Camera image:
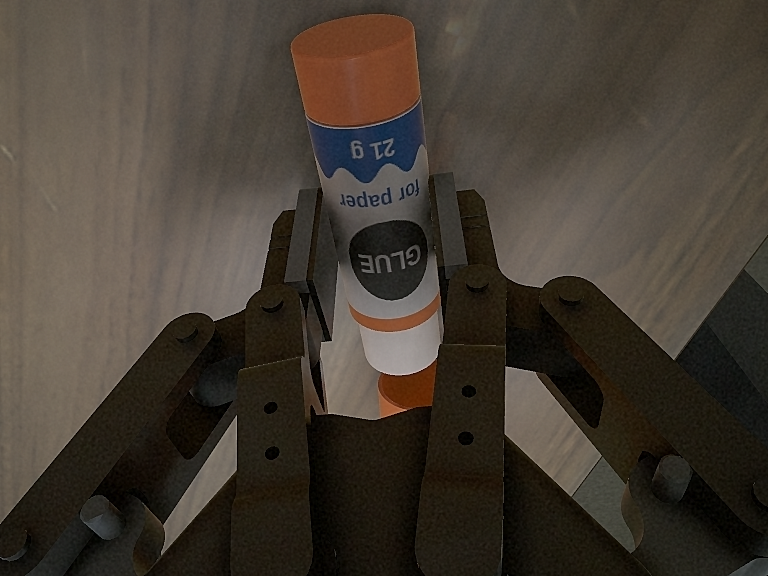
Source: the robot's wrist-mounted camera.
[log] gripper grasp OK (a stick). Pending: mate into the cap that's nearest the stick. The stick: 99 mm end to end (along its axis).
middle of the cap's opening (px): [419, 382]
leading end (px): [402, 346]
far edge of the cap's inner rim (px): [418, 358]
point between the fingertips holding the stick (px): [380, 222]
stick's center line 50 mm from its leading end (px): [381, 218]
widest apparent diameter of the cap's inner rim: 75 px
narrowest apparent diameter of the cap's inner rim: 48 px
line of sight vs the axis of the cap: 50°
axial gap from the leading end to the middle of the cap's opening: 13.3 mm
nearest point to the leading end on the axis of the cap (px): [419, 349]
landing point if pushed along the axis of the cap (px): [403, 379]
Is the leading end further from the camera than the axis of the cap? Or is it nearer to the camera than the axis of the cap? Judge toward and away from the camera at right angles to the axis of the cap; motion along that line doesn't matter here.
further
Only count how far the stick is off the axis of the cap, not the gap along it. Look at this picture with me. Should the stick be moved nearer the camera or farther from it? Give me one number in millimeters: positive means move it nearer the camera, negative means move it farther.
+1.8 mm
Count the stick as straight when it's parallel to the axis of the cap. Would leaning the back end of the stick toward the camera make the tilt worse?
Yes
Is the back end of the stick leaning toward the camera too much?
Yes
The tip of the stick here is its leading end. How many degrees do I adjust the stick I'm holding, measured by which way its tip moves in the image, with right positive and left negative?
-5°
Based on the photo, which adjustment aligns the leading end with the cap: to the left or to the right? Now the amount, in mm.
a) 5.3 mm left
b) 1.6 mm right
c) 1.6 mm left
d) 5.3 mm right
d
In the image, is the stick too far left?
Yes
